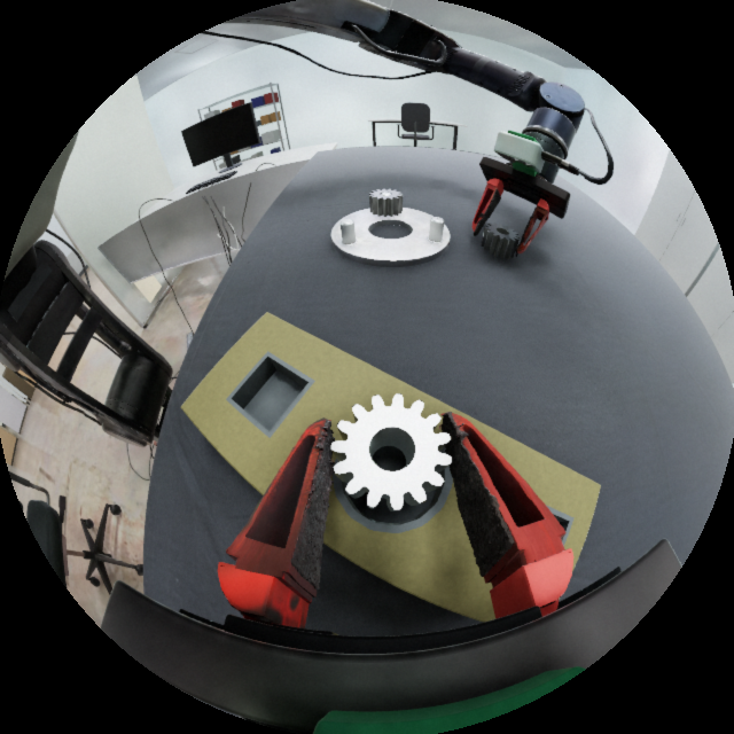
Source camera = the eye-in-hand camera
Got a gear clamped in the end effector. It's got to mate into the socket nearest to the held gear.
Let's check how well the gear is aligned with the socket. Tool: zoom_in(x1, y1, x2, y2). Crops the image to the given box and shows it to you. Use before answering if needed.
zoom_in(280, 360, 510, 590)
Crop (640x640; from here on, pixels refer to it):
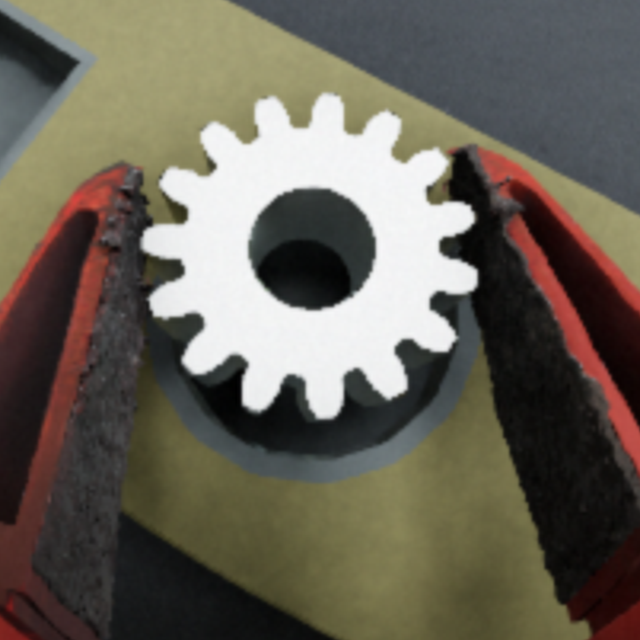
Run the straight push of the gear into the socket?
Not yet. Move the gear 2 mm right and 5 mm down in the image. Then slide it straight in.
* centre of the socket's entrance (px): (315, 315)
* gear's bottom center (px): (302, 286)
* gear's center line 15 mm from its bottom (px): (307, 265)
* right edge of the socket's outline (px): (459, 306)
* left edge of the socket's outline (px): (168, 316)
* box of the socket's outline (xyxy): [170, 178, 457, 458]
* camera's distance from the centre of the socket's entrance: 11.2 cm
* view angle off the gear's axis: 11.2 degrees
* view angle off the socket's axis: 8.5 degrees
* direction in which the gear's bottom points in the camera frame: [0.03, 0.53, 0.85]
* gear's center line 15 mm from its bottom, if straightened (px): (305, 265)
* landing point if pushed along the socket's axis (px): (302, 286)
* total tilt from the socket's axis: 1.5 degrees
